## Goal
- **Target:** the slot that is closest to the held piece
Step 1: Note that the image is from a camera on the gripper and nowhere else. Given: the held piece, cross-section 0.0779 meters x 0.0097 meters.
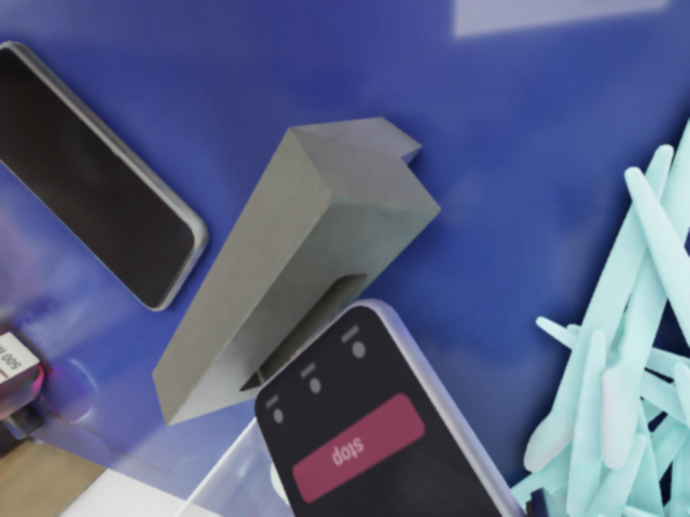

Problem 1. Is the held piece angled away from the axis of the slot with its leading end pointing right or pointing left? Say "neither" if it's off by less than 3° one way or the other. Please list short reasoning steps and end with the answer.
Leading end at (306, 347)
50 mm back along its center line: (373, 481)
If it were straight, that would be at (371, 482)
The difference has a component of 2.4 px right
At about 3.15 px/mm, that's 2.4 / 3.15 = 0.8 mm
Its rear end leans asin(0.8 / 50) = 1° that way, so its leading end points left
Final answer: neither
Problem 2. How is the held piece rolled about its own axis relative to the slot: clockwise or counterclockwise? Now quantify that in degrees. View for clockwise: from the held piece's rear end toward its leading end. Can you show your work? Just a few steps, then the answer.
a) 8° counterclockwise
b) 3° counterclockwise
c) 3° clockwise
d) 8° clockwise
Across its leading end, its midline runs from (261, 389) to (363, 295)
Matched to the slot, that would run from (269, 386) to (354, 296)
So it's rolled about 8° clockwise
Final answer: d
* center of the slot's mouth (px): (295, 340)
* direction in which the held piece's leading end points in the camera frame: [-0.48, -0.77, 0.43]
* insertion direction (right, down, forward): [-0.46, -0.78, 0.43]
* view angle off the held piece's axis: 73°
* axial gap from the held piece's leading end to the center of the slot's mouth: 3.5 mm
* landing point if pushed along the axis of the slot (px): (303, 339)
